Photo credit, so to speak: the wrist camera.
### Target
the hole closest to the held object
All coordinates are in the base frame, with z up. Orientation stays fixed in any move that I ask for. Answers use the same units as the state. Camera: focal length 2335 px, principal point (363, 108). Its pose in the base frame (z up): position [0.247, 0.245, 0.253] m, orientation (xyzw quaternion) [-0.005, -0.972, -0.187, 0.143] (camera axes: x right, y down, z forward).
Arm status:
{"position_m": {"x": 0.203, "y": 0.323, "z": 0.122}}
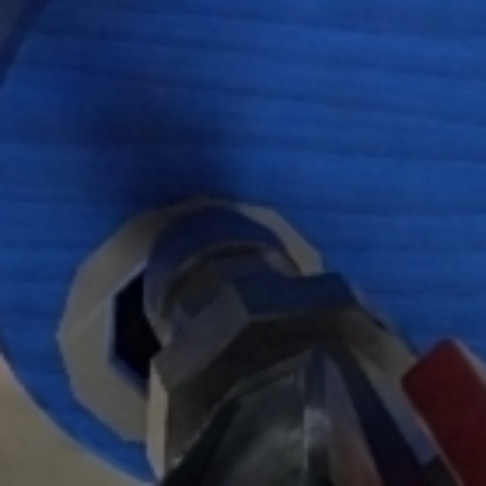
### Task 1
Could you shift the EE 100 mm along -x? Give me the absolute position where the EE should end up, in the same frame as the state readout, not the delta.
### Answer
{"x": 0.103, "y": 0.323, "z": 0.122}

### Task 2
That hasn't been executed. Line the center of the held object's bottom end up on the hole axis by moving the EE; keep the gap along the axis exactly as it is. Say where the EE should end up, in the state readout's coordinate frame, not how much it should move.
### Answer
{"x": 0.203, "y": 0.330, "z": 0.122}
